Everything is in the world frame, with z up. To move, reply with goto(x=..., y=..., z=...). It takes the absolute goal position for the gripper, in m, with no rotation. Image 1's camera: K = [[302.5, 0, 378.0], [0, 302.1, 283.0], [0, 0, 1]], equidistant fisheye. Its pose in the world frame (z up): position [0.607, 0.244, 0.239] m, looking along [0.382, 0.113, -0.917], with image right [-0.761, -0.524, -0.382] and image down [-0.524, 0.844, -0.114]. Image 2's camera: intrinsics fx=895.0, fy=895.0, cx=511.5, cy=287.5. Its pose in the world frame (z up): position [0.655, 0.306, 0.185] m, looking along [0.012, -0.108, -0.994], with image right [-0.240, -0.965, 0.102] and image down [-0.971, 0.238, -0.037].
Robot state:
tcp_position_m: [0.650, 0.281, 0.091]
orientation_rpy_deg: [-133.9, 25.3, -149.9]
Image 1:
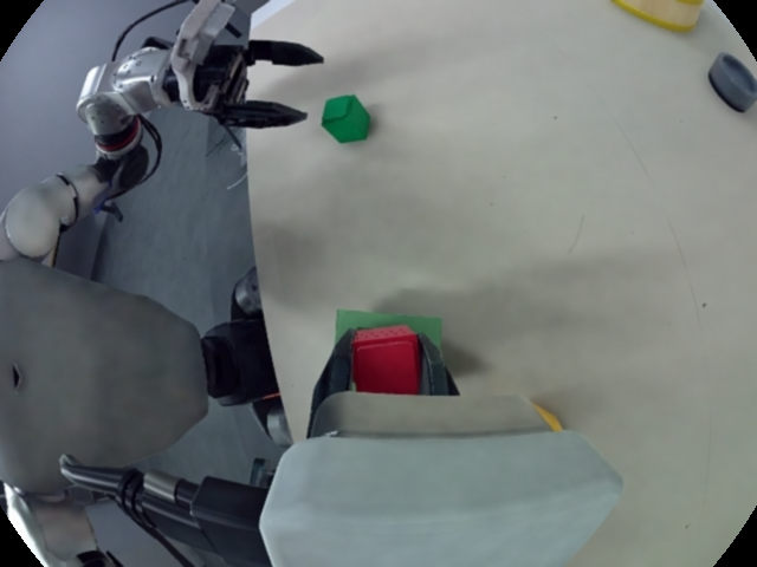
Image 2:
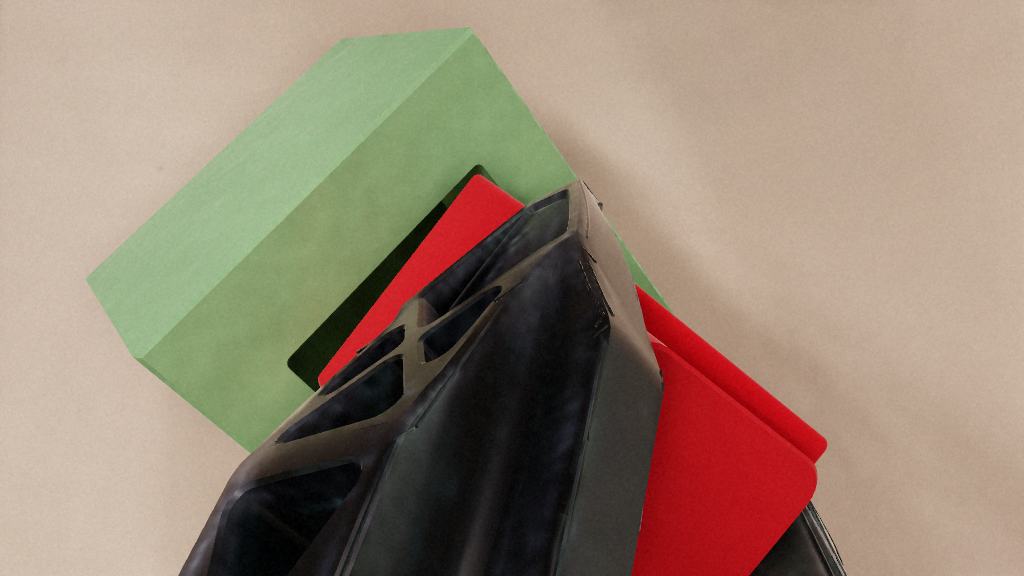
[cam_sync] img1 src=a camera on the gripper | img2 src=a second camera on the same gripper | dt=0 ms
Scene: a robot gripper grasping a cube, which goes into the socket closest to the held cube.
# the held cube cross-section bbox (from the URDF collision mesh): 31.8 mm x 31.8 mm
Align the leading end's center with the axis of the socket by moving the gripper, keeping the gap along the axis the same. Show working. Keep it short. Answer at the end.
Now at [0.650, 0.281, 0.091]
Move by [-0.002, 0.001, 0.000]
x: 0.650 - 0.002 = 0.648
y: 0.281 + 0.001 = 0.282
z: 0.091 + 0.000 = 0.091
So: goto(x=0.648, y=0.282, z=0.091)
